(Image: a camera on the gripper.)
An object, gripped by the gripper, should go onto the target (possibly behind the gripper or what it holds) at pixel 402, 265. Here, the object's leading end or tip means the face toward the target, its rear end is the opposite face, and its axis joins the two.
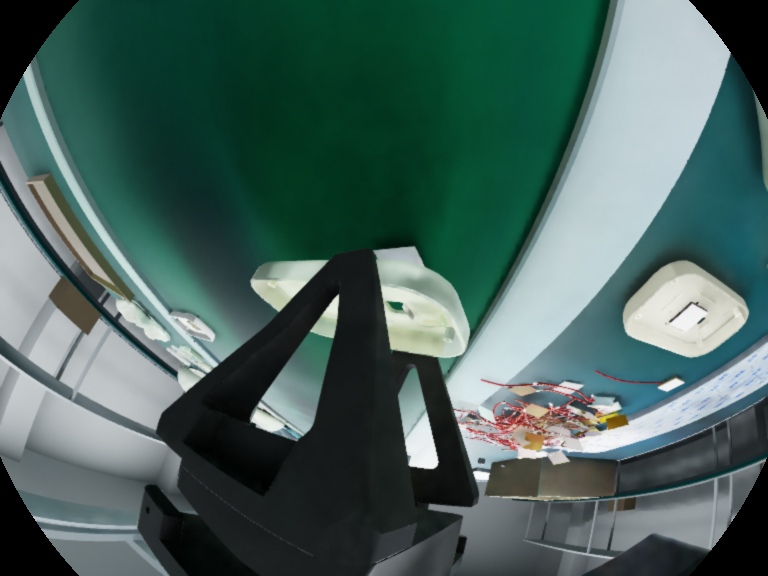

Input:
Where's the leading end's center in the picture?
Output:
(354, 296)

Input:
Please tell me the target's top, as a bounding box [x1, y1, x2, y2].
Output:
[372, 245, 430, 282]

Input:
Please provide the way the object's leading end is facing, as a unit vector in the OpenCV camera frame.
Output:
[0.33, -0.83, 0.46]

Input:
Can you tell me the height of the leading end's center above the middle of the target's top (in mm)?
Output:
28.3 mm

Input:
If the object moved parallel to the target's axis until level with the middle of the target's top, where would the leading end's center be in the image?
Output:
(374, 252)

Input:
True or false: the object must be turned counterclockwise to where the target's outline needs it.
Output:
True

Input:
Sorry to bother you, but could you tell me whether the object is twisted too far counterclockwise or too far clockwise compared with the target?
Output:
Clockwise

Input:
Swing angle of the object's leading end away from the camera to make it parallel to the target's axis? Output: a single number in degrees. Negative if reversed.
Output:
9

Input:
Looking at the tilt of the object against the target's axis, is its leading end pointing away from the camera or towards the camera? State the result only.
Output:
towards

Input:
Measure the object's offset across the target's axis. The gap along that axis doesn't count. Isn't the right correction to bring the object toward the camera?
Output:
No

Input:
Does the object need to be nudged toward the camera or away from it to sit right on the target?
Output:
Away from it

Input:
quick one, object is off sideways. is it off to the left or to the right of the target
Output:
to the left

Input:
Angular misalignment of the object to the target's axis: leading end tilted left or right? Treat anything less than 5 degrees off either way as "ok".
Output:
ok

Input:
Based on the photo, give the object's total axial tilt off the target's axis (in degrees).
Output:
9 degrees
